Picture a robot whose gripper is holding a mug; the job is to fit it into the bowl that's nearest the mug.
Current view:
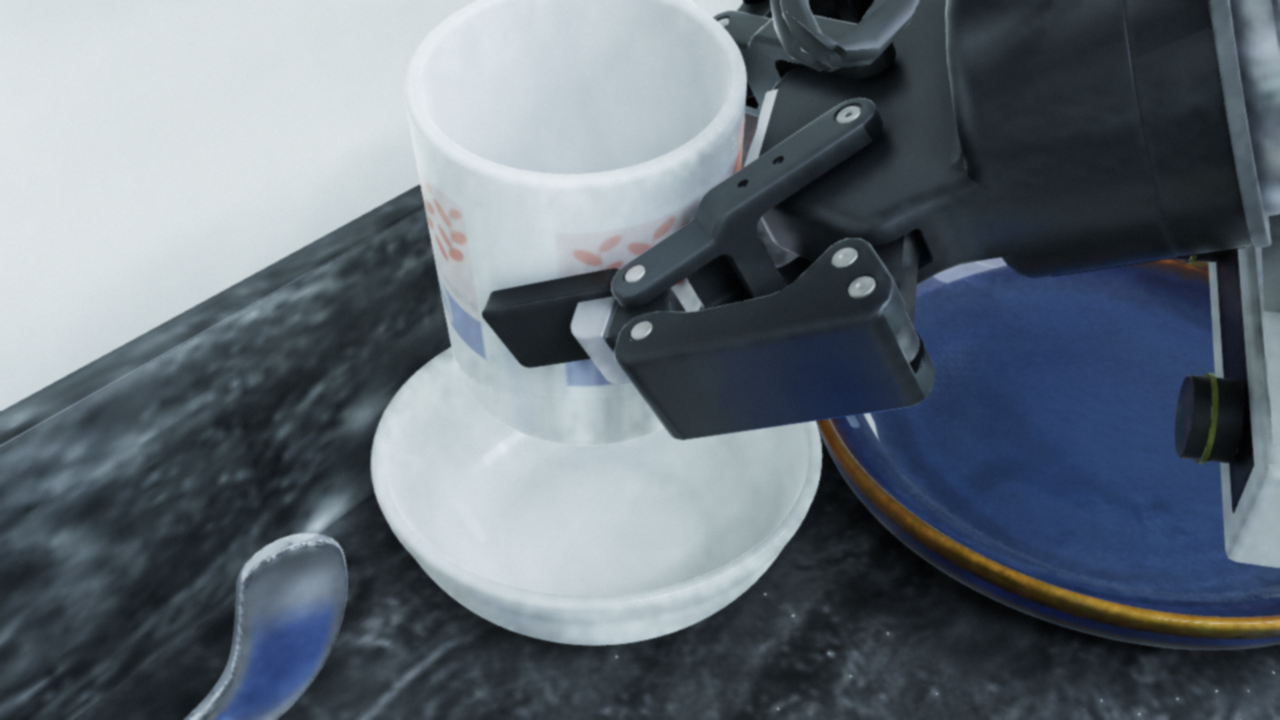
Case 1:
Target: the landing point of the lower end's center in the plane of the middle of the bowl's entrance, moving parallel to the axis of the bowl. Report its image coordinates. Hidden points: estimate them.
(593, 434)
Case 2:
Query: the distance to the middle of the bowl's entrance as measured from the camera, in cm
37.9 cm
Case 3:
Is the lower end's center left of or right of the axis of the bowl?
Left
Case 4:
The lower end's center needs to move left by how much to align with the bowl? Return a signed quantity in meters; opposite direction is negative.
-0.0011
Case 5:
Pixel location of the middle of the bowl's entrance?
(596, 434)
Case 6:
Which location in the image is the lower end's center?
(591, 338)
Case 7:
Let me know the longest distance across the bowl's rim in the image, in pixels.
425
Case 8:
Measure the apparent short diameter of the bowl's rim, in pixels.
278
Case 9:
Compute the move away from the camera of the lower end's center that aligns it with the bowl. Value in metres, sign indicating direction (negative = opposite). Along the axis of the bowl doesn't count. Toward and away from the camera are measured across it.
+0.0001
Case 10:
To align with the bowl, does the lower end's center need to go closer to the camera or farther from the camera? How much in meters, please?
0.0001 m farther
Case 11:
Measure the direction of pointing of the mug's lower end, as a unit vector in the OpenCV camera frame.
[0.01, 0.65, 0.76]
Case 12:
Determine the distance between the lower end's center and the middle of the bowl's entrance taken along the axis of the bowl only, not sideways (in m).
0.0375
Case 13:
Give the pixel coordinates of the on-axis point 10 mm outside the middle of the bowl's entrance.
(596, 409)
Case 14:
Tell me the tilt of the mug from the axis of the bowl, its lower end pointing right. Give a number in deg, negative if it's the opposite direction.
+1
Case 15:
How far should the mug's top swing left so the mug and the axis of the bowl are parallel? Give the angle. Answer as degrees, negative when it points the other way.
-1
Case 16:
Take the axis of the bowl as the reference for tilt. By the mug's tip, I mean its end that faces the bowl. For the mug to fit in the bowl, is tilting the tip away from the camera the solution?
No
